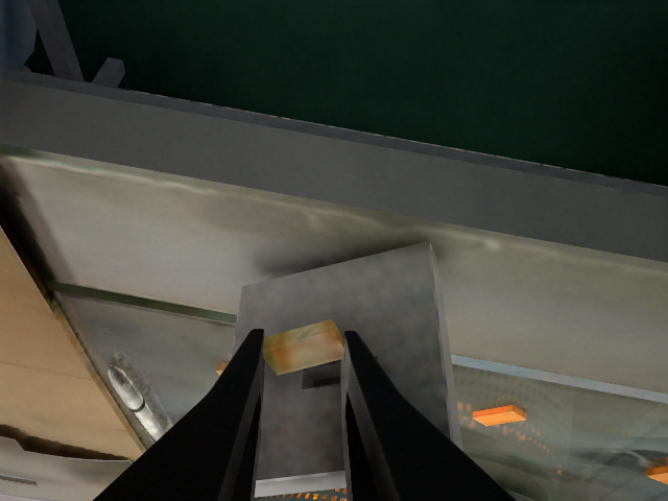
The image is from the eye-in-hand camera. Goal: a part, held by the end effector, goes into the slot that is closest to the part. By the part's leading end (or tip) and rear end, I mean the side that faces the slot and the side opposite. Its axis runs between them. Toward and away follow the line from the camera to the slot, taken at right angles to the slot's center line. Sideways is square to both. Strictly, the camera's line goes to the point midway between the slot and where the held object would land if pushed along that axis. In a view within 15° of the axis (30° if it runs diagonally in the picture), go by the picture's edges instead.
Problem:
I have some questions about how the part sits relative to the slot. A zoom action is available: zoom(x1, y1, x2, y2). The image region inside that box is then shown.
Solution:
zoom(270, 270, 430, 430)
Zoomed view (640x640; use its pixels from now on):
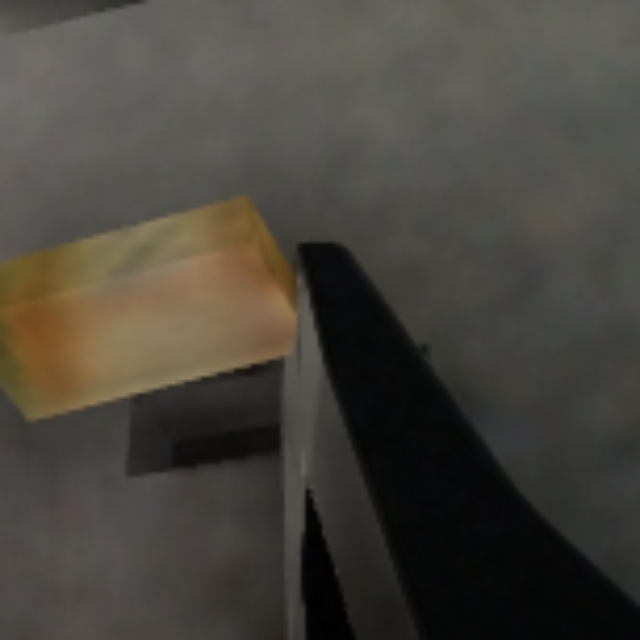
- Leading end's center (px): [169, 362]
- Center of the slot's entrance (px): [275, 411]
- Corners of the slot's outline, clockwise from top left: [130, 397], [428, 343], [431, 426], [126, 478]
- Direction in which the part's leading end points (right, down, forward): [0.33, 0.64, 0.69]
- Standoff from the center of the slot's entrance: 12.0 mm
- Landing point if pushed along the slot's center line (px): [243, 442]

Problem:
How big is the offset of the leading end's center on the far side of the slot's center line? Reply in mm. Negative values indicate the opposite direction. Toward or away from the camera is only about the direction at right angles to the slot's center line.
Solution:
0.0

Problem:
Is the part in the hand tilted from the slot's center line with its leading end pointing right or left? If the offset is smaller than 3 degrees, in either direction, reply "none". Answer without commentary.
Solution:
Left

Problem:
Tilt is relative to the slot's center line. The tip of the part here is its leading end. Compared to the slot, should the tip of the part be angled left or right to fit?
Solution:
Right.

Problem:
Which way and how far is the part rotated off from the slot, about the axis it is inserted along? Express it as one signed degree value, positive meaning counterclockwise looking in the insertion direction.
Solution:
+6.5°

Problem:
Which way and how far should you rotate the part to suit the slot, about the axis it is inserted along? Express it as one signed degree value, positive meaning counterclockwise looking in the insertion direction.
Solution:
-6.5°

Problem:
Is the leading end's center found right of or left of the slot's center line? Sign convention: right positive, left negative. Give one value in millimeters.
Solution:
-2.9

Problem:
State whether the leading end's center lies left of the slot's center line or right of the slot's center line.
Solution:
Left
